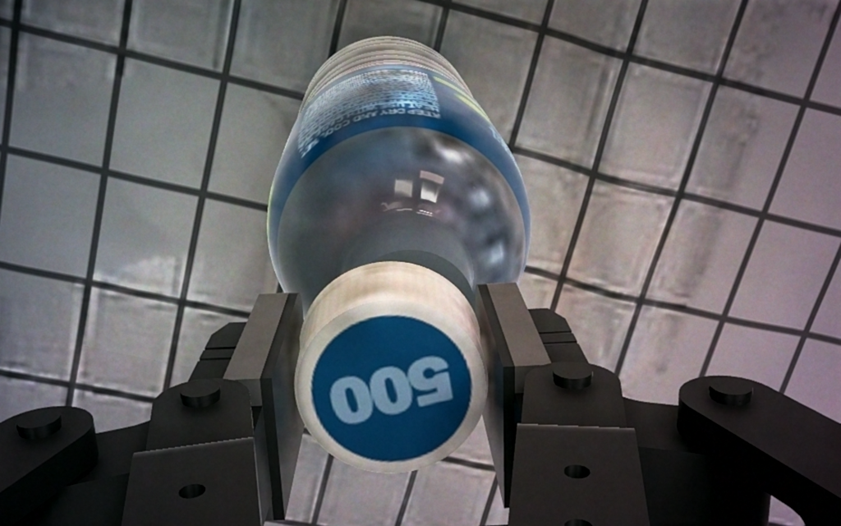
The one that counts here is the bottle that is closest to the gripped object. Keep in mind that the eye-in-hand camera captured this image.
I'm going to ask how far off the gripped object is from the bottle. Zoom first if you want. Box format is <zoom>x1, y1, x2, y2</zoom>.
<zoom>240, 190, 510, 460</zoom>
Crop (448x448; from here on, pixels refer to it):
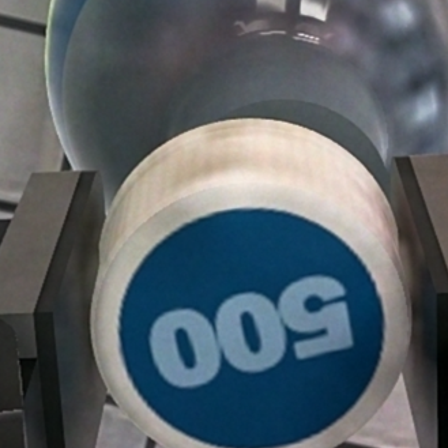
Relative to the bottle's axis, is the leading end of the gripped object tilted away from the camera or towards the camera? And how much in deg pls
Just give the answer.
Away, 2.2°
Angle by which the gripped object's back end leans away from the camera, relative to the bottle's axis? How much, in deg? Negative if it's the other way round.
-2.2
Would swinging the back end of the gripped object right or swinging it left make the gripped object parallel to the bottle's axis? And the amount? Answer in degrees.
Right, 0.8°
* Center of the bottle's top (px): (281, 203)
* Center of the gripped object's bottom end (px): (250, 261)
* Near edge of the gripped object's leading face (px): (237, 118)
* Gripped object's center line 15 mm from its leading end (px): (251, 322)
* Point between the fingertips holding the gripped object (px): (250, 273)
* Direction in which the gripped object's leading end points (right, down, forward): [-0.04, -0.30, 0.95]
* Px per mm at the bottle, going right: 8.8
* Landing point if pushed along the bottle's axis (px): (246, 205)
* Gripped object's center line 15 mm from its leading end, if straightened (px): (254, 328)
